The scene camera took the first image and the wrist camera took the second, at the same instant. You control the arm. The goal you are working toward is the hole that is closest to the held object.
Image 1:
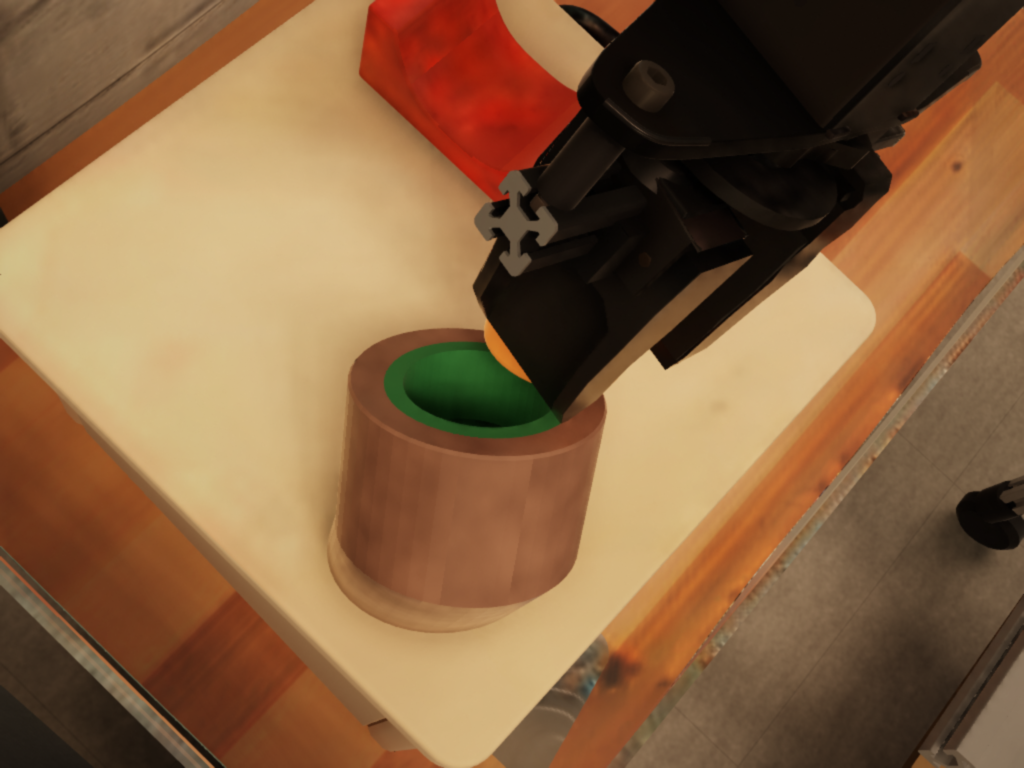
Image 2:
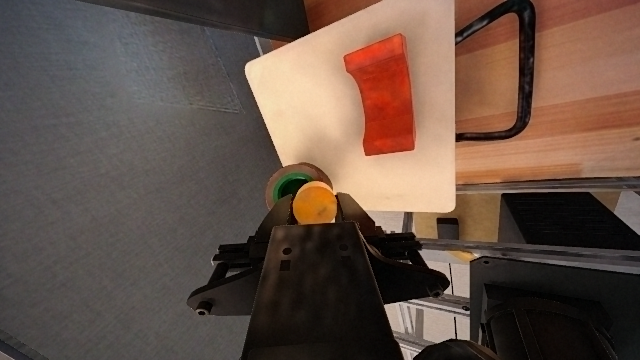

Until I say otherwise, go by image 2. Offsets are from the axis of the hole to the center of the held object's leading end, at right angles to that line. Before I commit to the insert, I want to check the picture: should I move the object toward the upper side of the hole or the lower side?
Move it toward the upper side in the picture.
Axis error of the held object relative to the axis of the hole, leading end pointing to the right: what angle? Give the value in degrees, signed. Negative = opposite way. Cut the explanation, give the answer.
-1.2
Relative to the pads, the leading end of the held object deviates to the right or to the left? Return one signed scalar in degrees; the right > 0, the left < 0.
0.4
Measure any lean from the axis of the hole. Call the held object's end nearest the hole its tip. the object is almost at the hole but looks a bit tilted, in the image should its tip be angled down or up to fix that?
its tip should be angled down.
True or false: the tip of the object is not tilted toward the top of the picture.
False
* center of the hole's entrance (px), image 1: (478, 386)
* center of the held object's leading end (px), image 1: (551, 349)
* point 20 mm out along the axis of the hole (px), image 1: (494, 284)
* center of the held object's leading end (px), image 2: (315, 198)
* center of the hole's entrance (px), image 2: (296, 194)
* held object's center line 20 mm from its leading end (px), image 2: (315, 205)
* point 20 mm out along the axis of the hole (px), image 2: (292, 194)
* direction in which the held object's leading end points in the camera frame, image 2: [-0.03, -0.12, 0.99]
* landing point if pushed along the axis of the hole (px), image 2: (315, 198)
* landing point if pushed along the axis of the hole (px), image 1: (546, 374)
